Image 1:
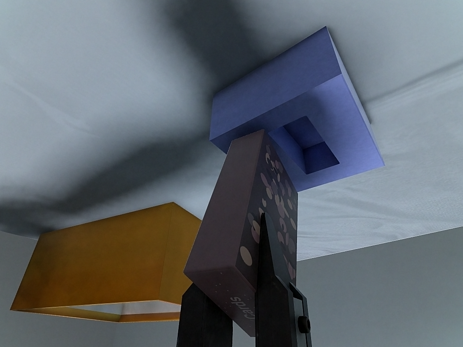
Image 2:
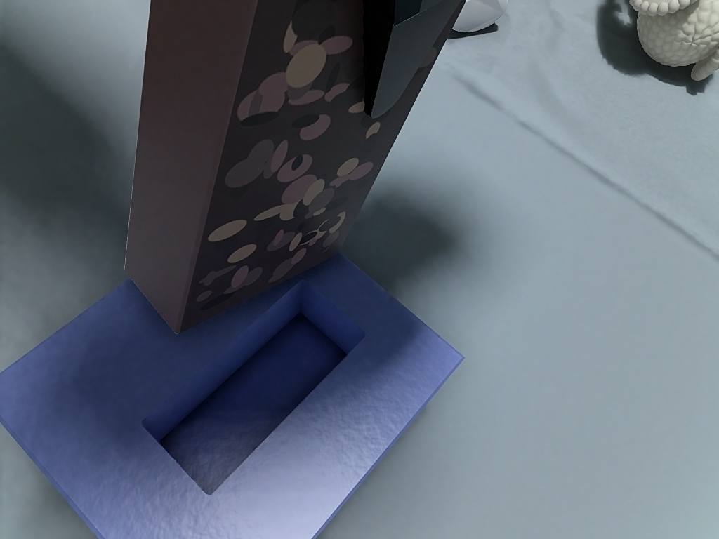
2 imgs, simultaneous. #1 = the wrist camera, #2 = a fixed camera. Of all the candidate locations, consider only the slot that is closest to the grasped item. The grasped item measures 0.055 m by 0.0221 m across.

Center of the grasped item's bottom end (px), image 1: (266, 168)
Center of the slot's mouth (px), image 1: (306, 149)
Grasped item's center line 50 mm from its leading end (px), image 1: (256, 229)
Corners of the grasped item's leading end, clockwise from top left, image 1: (231, 140), (264, 127), (298, 193), (268, 200)
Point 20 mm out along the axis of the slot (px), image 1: (310, 174)
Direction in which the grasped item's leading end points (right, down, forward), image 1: [0.20, -0.63, 0.75]
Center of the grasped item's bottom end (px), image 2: (242, 261)
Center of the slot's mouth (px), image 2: (261, 375)
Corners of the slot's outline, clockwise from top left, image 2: (139, 422), (303, 277), (367, 334), (208, 497)
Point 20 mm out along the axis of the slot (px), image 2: (259, 349)
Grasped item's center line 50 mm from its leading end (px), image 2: (294, 102)
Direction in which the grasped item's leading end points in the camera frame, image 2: [-0.36, 0.64, 0.68]
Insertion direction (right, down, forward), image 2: [-0.14, 0.48, 0.87]
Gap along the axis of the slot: 15 mm
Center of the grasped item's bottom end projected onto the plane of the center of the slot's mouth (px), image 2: (244, 286)
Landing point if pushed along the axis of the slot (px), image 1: (265, 150)

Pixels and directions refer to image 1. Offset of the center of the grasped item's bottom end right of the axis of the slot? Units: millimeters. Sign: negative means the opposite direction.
-27

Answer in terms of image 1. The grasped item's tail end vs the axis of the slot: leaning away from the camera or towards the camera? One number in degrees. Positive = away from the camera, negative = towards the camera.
-18

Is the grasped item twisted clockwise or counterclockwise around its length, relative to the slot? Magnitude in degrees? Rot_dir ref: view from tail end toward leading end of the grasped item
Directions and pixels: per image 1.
Clockwise, 6°

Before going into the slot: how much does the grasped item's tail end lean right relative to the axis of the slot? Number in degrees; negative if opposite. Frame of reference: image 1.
-6

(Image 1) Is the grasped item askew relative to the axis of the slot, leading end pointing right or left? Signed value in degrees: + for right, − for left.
6
